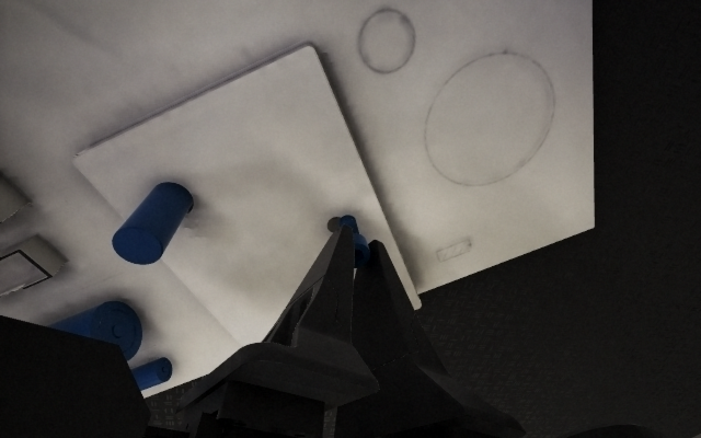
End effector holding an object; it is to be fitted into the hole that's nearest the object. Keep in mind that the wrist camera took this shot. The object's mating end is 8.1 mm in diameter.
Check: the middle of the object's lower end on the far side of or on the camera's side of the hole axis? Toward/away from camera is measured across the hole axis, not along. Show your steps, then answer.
Leading end at (347, 221), hole at (336, 225)
Gap along the axis ≈ 1.3 mm
Pushed straight in, it lands at (347, 220)
Its miss has a component of 3.0 px towards the camera
Scale that way ≈ 1.77 px/mm
Offset = 3.0 / 1.77 = 1.7 mm
So: camera's side
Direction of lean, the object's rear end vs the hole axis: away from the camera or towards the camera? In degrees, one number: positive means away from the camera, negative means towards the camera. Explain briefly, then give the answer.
Leading end at (347, 221)
20 mm back along its center line: (352, 245)
If it were straight, that would be at (352, 246)
The difference has a component of 1.0 px towards the camera
At about 1.91 px/mm, that's 1.0 / 1.91 = 0.5 mm
Its rear end leans asin(0.5 / 20) = 1° that way, so its leading end points away from the camera
So: -1
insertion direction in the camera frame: [-0.12, -0.51, 0.85]
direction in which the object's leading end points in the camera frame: [-0.12, -0.49, 0.86]
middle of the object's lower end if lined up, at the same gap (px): (336, 226)
